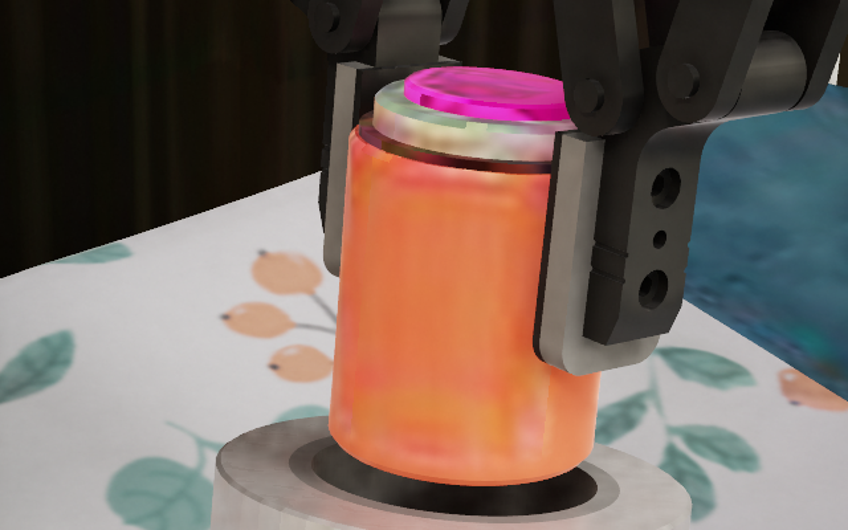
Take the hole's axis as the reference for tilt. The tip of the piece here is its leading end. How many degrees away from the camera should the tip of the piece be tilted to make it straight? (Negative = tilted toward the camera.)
-6°
